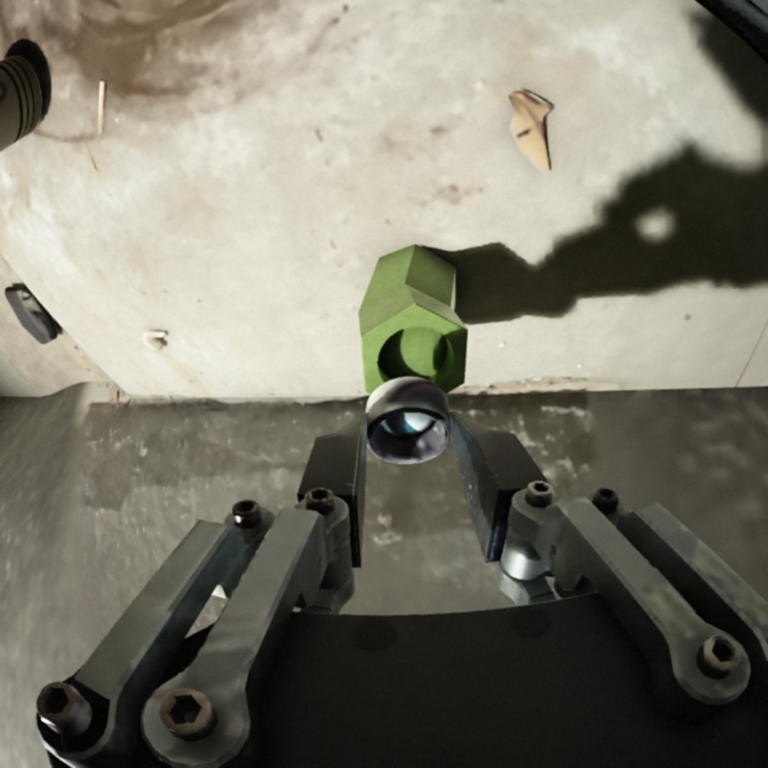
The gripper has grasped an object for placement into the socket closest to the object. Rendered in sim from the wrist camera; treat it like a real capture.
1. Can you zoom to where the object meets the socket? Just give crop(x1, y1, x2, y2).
crop(340, 260, 540, 460)
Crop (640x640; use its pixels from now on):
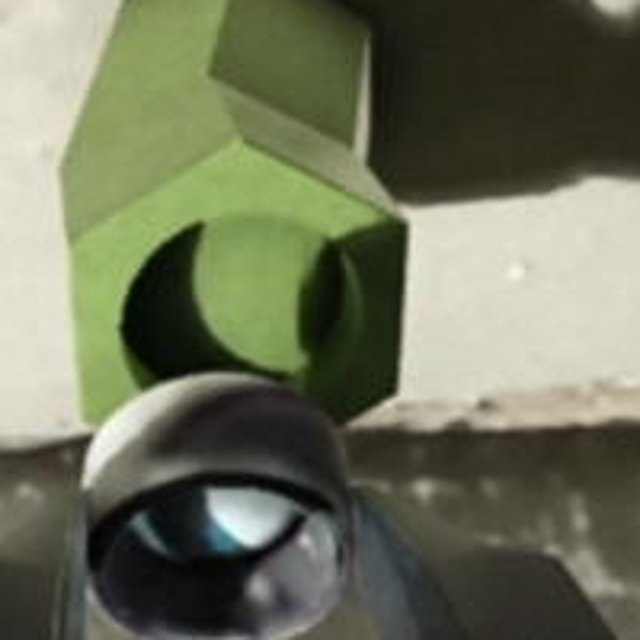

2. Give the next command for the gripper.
Swing the object's back end 8° right and 10° closer to the camera, pivoting on its leading end. Move the object 8.3 mm right and 6.9 mm closer to the camera. Then guide it straight in.
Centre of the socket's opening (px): (243, 325)
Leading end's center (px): (215, 468)
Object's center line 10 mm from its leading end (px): (220, 533)
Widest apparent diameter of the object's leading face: 259 px
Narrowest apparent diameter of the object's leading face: 182 px
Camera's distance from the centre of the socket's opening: 15.3 cm
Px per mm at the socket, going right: 8.1
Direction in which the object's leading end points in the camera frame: [-0.01, -0.67, 0.74]
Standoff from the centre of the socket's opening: 17.6 mm
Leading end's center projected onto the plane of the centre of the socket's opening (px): (194, 392)
